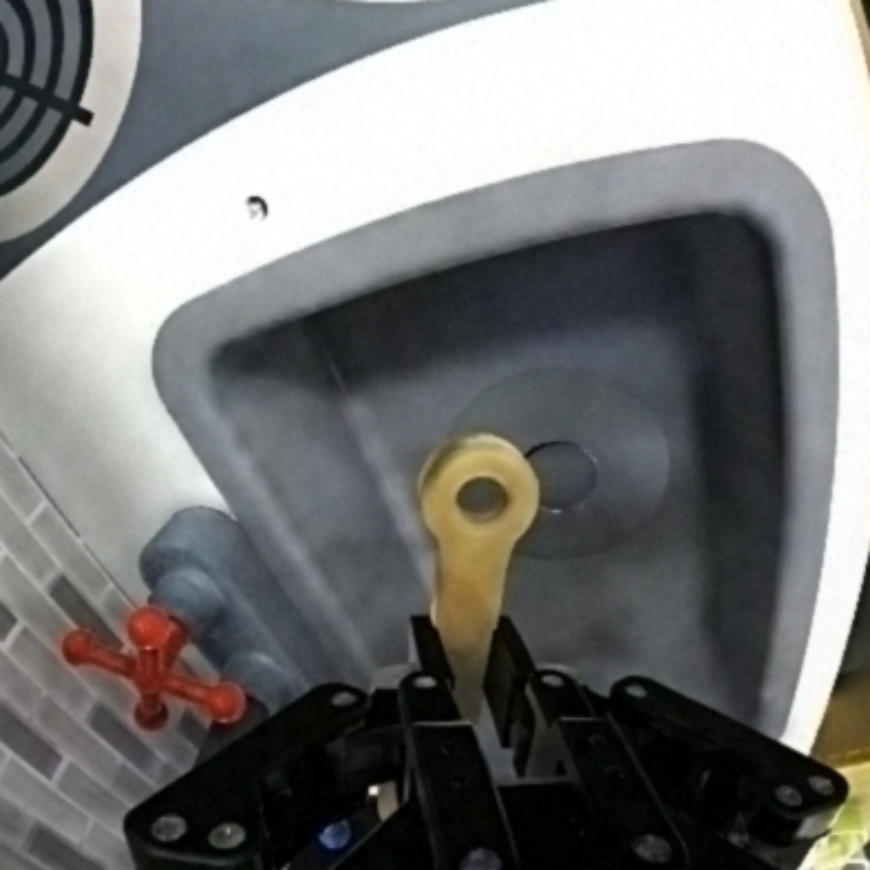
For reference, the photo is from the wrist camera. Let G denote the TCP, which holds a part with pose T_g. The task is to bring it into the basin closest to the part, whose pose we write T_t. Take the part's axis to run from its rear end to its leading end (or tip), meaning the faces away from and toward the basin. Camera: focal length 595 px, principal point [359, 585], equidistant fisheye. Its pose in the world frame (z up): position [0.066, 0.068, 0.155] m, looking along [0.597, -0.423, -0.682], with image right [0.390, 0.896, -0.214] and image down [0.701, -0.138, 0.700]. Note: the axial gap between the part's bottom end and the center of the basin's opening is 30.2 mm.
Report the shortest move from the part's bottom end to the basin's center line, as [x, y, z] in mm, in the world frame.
[-1.6, 31.3, 0.0]

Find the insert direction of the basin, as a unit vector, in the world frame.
[0.00, 0.00, -1.00]

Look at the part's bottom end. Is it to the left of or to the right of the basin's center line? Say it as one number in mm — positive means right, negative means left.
-29.8

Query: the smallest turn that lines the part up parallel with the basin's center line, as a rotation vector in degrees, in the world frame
[18, 9, 0]

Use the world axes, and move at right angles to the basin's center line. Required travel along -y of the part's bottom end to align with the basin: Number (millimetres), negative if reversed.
-31.3

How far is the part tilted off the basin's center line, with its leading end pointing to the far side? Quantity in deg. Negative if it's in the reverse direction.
13

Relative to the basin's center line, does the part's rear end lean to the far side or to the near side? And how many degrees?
13° to the near side

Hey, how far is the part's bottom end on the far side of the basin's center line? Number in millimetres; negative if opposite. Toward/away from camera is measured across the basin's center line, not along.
9.7

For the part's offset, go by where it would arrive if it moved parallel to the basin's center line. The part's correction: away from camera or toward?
Toward the camera.
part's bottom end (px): [457, 686]
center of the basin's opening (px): [555, 600]
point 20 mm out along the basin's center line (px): [555, 647]
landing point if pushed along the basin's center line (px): [467, 615]
